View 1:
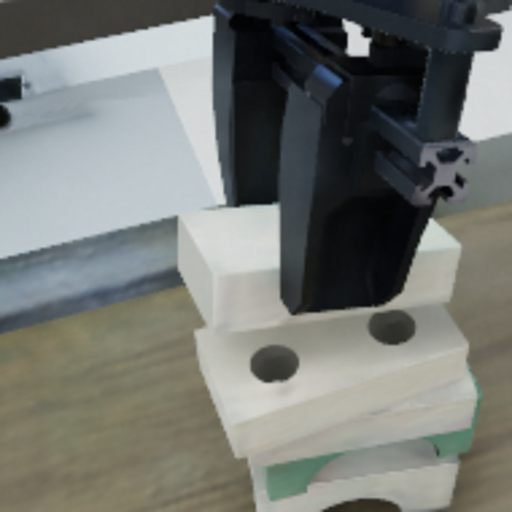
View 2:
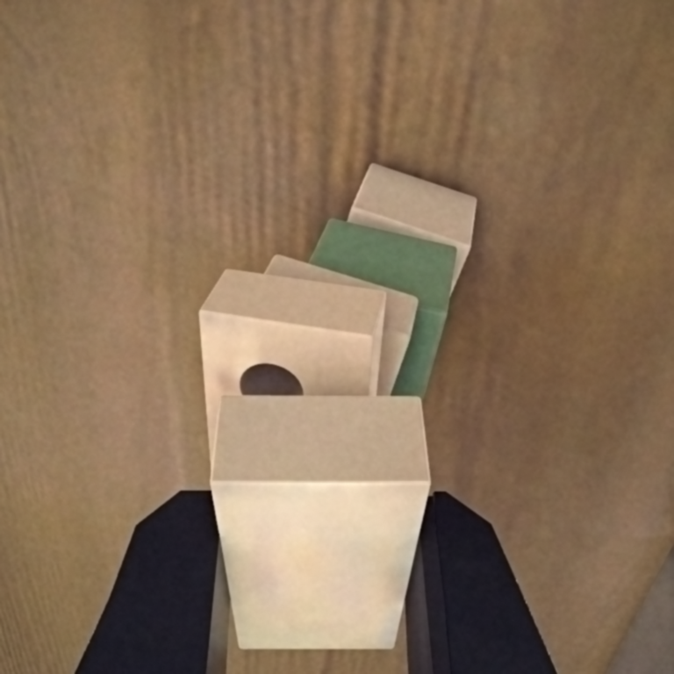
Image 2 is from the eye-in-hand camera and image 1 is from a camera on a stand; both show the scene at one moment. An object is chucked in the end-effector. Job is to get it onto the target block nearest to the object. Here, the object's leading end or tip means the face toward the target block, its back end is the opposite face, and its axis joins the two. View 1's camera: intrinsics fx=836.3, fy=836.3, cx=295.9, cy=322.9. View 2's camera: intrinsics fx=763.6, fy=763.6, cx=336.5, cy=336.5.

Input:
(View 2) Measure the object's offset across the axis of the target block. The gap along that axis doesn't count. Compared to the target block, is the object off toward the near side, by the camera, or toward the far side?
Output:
Toward the near side, 2.3 mm.
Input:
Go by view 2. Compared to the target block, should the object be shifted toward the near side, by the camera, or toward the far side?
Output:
Toward the far side, 2.3 mm.
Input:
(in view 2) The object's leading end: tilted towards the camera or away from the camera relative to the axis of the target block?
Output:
towards
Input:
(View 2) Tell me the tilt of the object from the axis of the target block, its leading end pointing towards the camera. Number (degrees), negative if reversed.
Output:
9
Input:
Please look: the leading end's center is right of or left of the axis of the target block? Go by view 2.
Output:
right
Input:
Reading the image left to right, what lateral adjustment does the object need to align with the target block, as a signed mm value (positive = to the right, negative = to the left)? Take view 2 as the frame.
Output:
-8.3 mm
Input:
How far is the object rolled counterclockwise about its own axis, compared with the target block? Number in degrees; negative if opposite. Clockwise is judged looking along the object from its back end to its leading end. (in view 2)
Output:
0
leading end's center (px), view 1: [314, 286]
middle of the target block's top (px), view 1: [330, 337]
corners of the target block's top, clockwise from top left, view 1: [191, 329], [415, 261], [473, 345], [230, 426]
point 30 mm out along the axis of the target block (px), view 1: [330, 245]
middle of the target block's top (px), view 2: [283, 455]
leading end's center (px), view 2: [318, 499]
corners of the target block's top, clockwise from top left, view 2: [196, 308], [375, 335], [354, 573], [214, 546]
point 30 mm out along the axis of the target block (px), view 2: [233, 588]
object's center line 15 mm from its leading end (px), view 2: [318, 581]
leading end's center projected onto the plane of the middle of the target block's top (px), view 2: [329, 461]
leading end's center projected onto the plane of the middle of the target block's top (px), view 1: [314, 312]
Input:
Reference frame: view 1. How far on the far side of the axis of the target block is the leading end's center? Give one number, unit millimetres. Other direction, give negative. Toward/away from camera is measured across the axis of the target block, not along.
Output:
7.8
